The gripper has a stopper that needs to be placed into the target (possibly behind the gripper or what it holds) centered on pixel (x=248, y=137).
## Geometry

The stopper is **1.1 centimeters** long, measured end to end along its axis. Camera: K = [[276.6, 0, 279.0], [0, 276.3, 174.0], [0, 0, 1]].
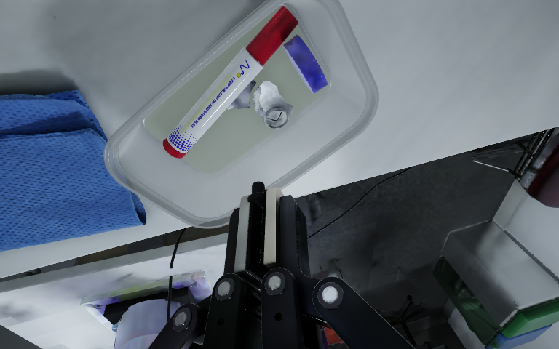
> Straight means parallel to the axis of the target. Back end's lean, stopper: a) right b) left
b
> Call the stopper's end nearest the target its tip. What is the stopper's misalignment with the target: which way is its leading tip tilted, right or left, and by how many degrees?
Right, 9 degrees
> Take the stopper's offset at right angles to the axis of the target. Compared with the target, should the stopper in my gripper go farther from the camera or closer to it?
It should go farther from the camera.
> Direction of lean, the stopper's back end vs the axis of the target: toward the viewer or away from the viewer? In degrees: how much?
away, 11°
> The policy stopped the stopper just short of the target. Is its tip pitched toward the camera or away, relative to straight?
Its tip is pitched toward the camera.
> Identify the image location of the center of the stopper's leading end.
(258, 184)
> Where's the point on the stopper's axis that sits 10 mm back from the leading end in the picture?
(259, 202)
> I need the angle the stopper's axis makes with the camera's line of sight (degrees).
54°
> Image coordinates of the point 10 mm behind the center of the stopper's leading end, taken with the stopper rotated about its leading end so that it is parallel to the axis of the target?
(261, 198)
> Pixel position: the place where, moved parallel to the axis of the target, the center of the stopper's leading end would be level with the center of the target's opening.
(242, 122)
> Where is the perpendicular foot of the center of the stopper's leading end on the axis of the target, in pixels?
(265, 200)
